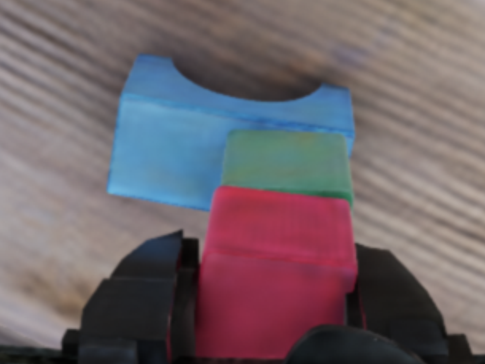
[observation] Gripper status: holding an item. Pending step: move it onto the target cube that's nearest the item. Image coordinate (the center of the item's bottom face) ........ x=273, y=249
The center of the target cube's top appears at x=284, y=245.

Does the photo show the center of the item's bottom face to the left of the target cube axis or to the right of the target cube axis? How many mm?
Left, 2 mm
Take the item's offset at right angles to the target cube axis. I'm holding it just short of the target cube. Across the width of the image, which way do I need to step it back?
To the right.
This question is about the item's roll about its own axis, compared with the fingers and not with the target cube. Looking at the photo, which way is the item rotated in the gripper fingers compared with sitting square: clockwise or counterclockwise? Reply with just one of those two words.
clockwise
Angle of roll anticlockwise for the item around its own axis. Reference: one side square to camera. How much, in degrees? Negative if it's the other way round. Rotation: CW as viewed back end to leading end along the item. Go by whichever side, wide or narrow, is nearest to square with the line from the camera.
-7
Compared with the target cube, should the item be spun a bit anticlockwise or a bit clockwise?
anticlockwise
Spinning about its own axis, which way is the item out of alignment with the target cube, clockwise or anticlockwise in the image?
It's out clockwise.
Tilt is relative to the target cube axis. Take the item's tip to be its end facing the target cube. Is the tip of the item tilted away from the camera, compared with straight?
Yes
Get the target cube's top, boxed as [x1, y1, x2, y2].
[217, 185, 355, 300]
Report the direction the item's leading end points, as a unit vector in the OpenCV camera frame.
[-0.02, -0.21, 0.98]
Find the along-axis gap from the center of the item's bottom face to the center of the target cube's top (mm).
2 mm
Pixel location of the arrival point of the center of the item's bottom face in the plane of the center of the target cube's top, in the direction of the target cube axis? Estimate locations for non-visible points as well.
x=273, y=245
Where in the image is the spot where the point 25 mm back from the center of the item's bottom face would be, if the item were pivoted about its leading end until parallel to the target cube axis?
x=270, y=317
